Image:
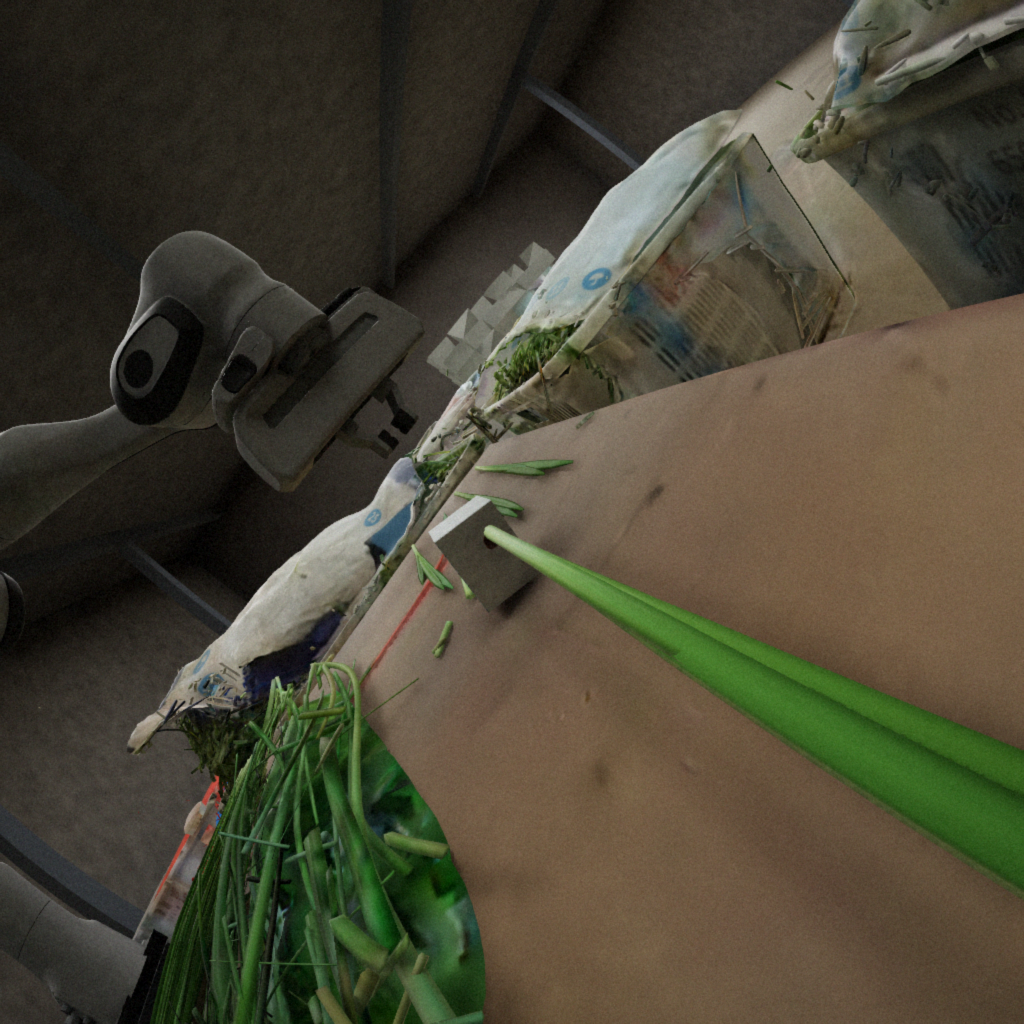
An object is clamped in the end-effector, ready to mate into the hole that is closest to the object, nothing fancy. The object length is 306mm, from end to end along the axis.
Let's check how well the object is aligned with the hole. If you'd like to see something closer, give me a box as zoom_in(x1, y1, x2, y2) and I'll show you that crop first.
zoom_in(430, 490, 530, 590)
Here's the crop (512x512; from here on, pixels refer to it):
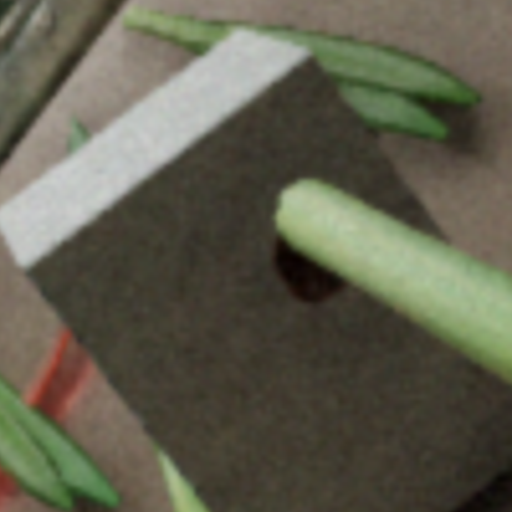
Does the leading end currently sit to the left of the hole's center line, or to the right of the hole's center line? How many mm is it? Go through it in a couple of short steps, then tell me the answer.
Leading end at x=302, y=212, hole at x=316, y=252
Gap along the axis ≈ 13.4 mm
Pushed straight in, it lands at x=269, y=191
Its miss has a component of 47.5 px left
Scale that way ≈ 13.75 px/mm
Offset = 47.5 / 13.75 = 3.5 mm
Answer: 3.5 mm left
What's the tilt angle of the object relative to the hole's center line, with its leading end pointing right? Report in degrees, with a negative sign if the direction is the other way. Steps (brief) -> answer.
Leading end at x=302, y=212
30 mm back along its center line: x=410, y=273
If it were straight, that would be at x=400, y=273
The difference has a component of 10.1 px right
At about 17.66 px/mm, that's 10.1 / 17.66 = 0.6 mm
Its tail end leans asin(0.6 / 30) = 1° that way, so its leading end points left
Answer: -1
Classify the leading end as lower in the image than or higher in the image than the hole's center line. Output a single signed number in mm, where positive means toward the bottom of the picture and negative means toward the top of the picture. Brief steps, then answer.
Leading end at x=302, y=212, hole at x=316, y=252
Gap along the axis ≈ 13.4 mm
Pushed straight in, it lands at x=269, y=191
Its miss has a component of 62.5 px toward the top of the picture
Scale that way ≈ 13.87 px/mm
Offset = 62.5 / 13.87 = 4.5 mm
Answer: -4.5
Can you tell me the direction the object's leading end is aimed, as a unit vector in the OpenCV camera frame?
[-0.24, -0.08, 0.97]
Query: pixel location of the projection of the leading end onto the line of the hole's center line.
x=353, y=277
